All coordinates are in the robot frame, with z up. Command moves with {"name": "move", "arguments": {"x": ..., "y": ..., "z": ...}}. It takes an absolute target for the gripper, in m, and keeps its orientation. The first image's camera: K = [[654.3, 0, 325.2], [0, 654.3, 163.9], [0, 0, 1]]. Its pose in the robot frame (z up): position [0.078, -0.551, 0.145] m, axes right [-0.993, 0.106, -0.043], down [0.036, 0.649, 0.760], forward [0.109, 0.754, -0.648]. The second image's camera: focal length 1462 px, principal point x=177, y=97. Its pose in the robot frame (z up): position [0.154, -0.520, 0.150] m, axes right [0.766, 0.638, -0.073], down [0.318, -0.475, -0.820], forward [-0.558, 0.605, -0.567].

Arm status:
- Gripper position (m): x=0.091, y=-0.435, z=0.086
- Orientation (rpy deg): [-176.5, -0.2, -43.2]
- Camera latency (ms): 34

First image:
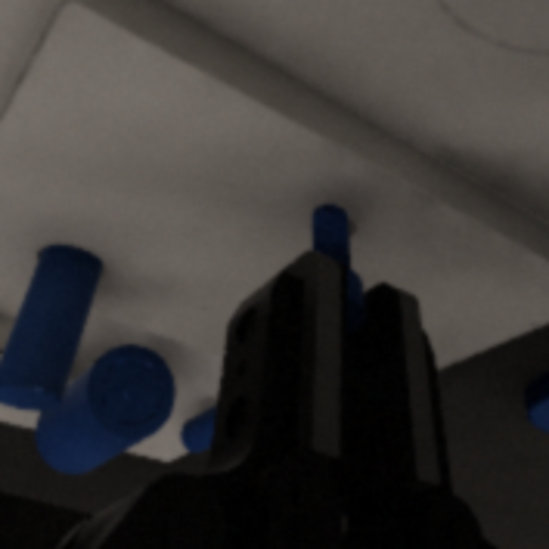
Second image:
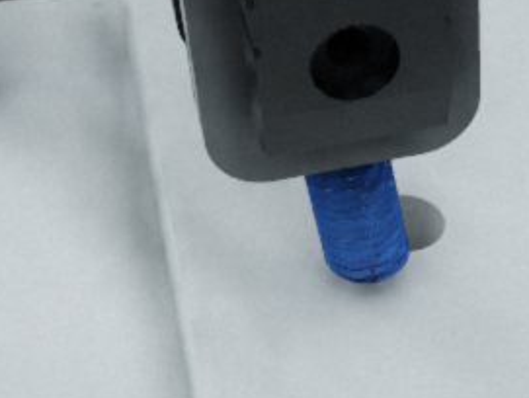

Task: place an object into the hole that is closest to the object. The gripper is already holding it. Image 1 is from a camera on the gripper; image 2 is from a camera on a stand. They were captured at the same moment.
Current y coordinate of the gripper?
-0.435

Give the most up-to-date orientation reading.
[-176.5, -0.2, -43.2]
